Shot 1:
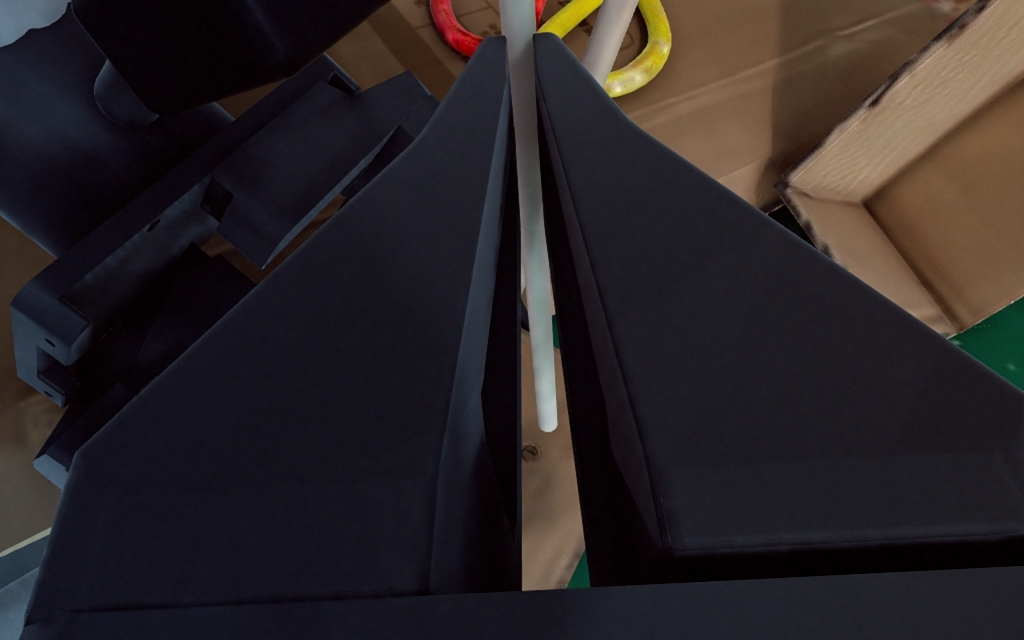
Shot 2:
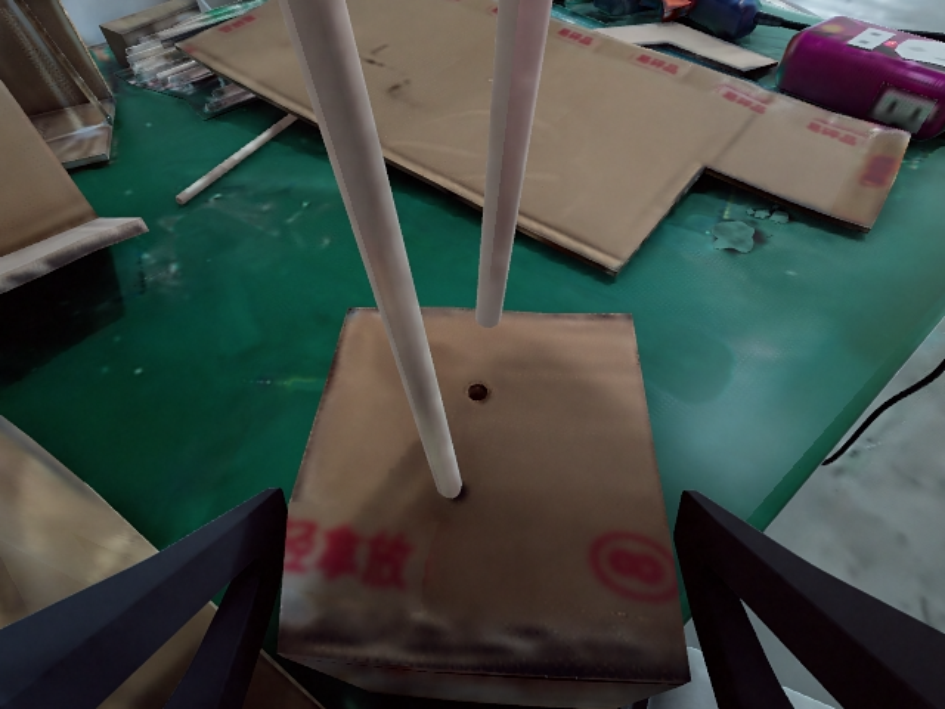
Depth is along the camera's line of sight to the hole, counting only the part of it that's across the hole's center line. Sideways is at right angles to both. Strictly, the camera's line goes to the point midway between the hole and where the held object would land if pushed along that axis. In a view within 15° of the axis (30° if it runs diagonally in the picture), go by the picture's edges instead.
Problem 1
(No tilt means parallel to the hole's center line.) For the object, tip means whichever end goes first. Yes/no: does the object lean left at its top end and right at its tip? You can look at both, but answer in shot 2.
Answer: no
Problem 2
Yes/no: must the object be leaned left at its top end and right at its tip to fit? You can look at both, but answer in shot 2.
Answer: yes
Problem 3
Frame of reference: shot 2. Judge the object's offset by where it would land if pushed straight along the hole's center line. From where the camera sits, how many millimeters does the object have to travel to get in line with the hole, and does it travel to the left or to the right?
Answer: 2.3 mm, to the left
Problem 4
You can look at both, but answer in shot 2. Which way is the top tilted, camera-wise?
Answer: Toward the camera.
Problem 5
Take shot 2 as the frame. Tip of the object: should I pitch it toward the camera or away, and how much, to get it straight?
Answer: Toward, 15°
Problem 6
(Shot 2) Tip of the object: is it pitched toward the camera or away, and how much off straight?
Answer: Away, 15°
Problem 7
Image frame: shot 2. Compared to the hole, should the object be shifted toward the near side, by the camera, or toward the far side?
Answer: Toward the near side, 0.7 mm.
